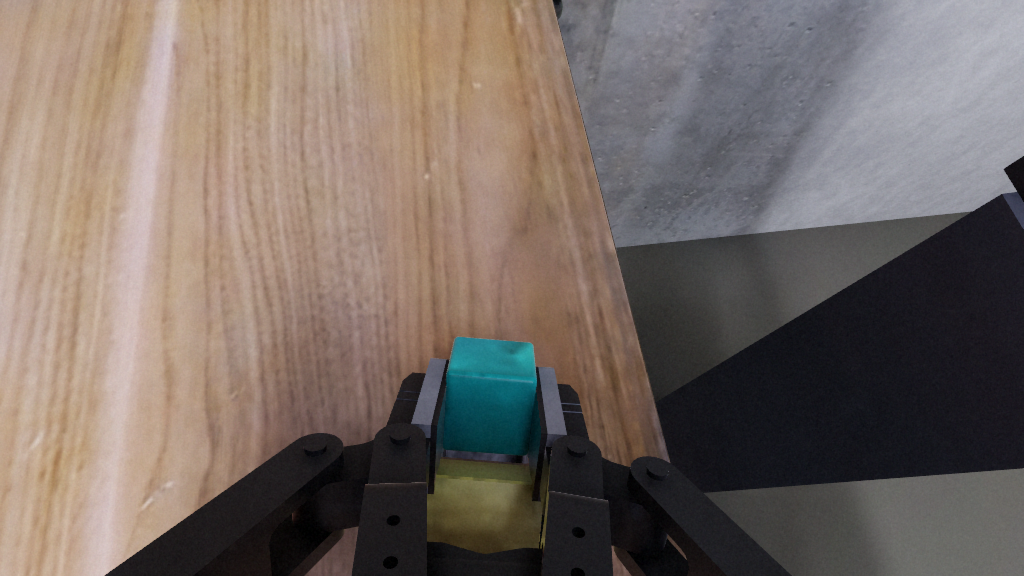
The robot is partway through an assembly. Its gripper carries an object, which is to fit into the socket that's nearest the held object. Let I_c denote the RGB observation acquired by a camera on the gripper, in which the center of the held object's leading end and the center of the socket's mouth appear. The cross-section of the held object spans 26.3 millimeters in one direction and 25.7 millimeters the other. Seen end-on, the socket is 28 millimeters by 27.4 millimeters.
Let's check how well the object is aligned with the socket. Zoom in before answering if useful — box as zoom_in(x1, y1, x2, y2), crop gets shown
zoom_in(360, 280, 560, 480)
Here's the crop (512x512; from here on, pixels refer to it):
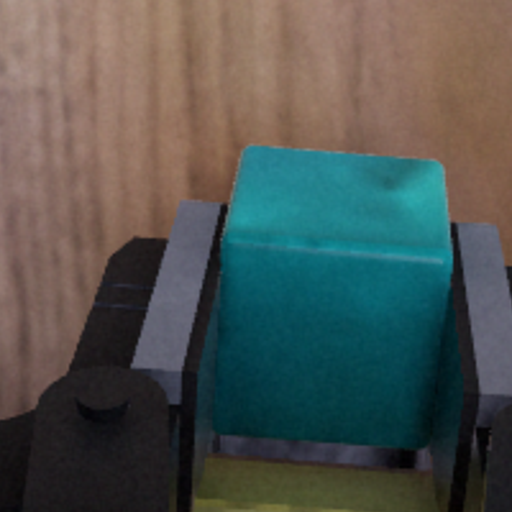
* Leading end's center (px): (323, 383)
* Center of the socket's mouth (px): (317, 429)
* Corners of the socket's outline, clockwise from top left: (218, 394), (419, 411), (432, 470), (197, 451)
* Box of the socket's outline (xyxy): [197, 394, 432, 470]
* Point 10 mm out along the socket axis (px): (324, 351)
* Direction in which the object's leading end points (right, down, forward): [-0.09, 0.94, 0.33]
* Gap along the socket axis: 6.6 mm
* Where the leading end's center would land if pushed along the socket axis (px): (319, 436)
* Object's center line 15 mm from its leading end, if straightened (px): (334, 265)
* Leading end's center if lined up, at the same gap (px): (322, 378)

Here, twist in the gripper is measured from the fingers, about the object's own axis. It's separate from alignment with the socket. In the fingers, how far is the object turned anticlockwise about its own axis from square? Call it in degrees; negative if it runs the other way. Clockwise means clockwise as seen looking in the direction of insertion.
0

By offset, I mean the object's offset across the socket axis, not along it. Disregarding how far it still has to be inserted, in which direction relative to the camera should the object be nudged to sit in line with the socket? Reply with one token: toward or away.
away

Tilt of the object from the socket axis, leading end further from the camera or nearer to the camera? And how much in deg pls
21° further

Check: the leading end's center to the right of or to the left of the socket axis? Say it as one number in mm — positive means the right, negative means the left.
0.3
